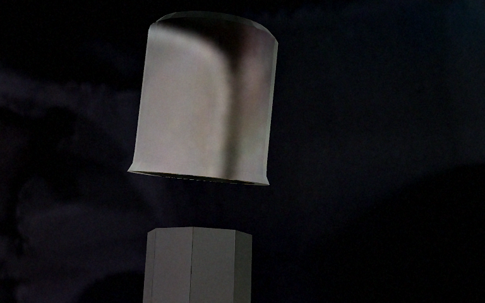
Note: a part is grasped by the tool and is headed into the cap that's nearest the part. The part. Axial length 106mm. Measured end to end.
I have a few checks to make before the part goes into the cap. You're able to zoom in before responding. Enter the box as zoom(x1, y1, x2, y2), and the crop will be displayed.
zoom(90, 93, 300, 303)
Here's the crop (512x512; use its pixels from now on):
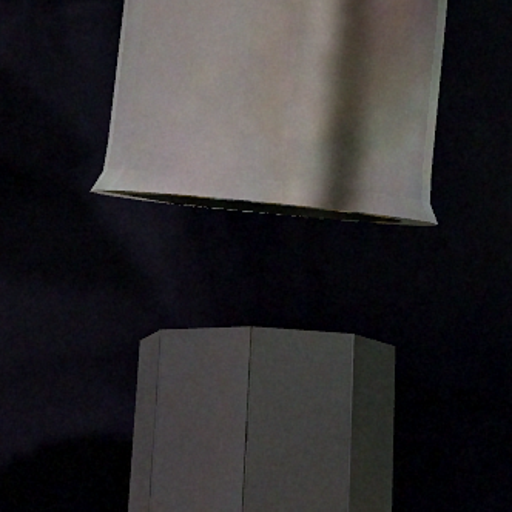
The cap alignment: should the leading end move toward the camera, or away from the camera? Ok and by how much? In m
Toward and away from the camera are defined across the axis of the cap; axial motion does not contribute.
Hard to tell from this view: probably between 0.0080 m toward and 0.0060 m away. I'd look again from closer, or from another side.
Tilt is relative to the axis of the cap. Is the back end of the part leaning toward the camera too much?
Yes
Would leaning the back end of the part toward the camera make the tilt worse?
Yes
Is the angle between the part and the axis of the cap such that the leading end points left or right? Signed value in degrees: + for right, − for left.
-3.6
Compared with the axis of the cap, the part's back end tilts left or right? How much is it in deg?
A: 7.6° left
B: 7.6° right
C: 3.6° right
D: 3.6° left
C
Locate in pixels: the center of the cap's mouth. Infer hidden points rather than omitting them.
(266, 208)
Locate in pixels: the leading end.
(267, 341)
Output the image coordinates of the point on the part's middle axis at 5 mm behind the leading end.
(264, 416)
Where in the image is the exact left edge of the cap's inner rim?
(127, 195)
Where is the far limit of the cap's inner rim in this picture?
(266, 212)
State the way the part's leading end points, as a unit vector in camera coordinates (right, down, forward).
[0.02, -0.96, 0.27]
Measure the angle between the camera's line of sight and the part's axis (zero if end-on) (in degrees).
82.7
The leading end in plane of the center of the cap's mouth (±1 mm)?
No
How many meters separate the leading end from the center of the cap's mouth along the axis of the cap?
0.0090 m
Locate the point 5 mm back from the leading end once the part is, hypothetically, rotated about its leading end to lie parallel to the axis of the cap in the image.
(259, 415)
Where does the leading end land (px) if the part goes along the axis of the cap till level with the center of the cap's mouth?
(280, 210)
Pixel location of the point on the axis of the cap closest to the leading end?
(253, 341)
